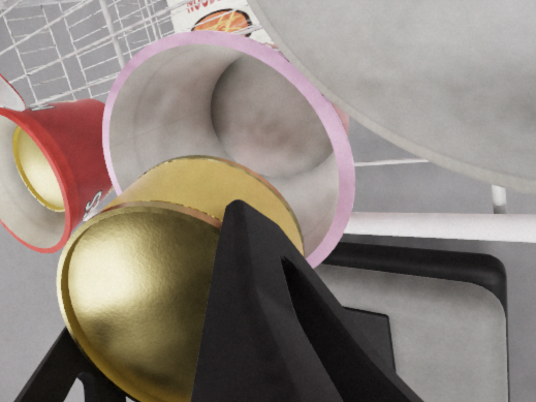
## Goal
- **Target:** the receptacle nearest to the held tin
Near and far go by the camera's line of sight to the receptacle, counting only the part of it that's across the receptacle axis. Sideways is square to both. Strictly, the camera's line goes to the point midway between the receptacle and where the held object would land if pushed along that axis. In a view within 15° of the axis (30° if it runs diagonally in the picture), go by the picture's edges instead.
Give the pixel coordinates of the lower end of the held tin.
(203, 243)
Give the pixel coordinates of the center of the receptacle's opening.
(202, 171)
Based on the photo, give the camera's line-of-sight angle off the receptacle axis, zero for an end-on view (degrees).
38
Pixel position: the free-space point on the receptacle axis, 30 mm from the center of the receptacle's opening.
(153, 211)
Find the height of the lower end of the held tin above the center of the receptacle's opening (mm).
14
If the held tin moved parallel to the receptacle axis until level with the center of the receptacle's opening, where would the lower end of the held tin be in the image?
(221, 223)
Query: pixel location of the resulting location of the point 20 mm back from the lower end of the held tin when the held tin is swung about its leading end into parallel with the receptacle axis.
(171, 279)
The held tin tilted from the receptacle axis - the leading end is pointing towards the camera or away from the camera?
Away
